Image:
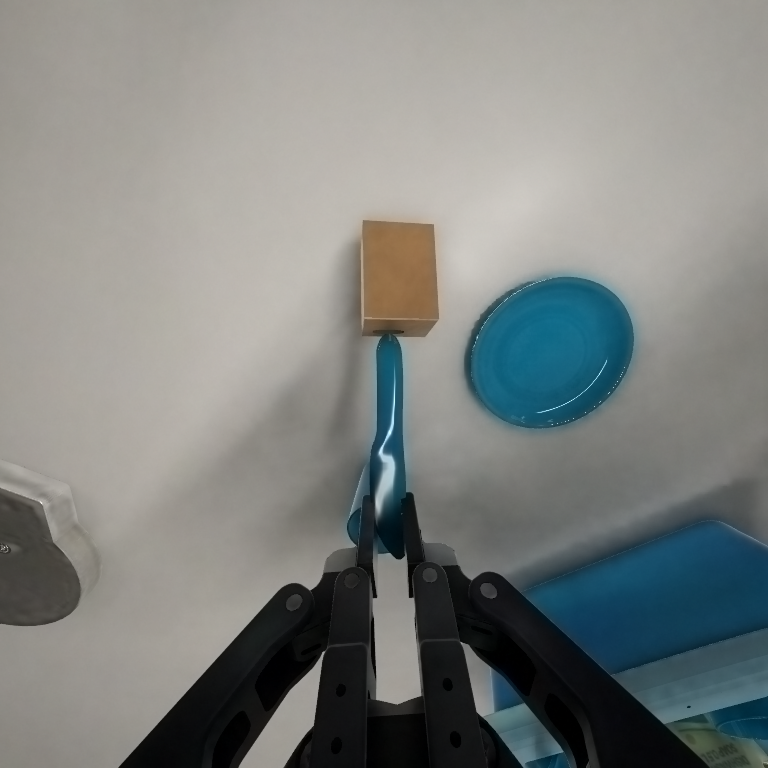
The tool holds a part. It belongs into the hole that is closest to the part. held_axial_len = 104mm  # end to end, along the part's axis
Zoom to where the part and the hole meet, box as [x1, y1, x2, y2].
[320, 300, 430, 410]
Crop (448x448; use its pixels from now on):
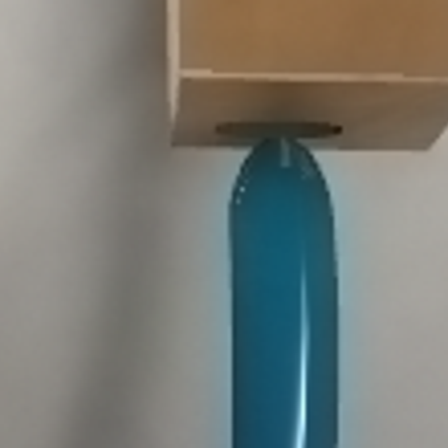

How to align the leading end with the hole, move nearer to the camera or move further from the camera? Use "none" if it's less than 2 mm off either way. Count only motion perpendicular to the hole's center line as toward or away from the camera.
none

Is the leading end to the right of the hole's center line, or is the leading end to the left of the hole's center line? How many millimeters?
0 mm

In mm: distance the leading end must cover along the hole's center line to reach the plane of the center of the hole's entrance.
1 mm

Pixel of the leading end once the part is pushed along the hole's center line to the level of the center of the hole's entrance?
(279, 132)

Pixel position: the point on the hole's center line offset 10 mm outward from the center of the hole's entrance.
(281, 217)

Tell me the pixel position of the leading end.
(279, 138)

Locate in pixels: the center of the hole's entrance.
(278, 130)

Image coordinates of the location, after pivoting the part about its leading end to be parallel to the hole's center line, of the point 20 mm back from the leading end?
(284, 315)

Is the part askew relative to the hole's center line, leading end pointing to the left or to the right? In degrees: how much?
1° right

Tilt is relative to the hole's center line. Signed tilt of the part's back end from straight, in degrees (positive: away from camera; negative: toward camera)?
+11°

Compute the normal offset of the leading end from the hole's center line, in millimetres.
1
